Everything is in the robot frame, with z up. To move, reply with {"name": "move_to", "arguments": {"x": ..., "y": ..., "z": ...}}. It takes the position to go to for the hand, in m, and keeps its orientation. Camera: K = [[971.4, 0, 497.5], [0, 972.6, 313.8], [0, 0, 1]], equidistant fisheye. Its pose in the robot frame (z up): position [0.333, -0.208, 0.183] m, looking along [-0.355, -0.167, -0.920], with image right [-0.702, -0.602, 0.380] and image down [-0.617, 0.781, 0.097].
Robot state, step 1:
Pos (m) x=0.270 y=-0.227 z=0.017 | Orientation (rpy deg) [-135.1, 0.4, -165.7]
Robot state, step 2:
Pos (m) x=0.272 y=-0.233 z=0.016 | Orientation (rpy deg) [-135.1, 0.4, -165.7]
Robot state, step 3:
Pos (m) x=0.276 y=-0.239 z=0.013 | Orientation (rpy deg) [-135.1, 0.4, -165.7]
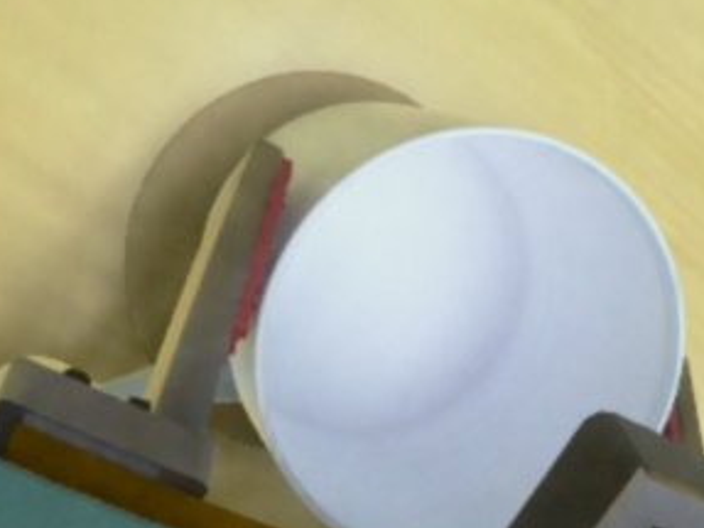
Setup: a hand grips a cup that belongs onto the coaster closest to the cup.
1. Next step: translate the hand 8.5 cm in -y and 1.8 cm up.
{"name": "move_to", "arguments": {"x": 0.276, "y": -0.324, "z": 0.031}}

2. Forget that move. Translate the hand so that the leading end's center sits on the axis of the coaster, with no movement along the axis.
{"name": "move_to", "arguments": {"x": 0.286, "y": -0.233, "z": 0.013}}

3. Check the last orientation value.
[-135.1, 0.4, -165.7]

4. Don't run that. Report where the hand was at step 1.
x=0.270 y=-0.227 z=0.017
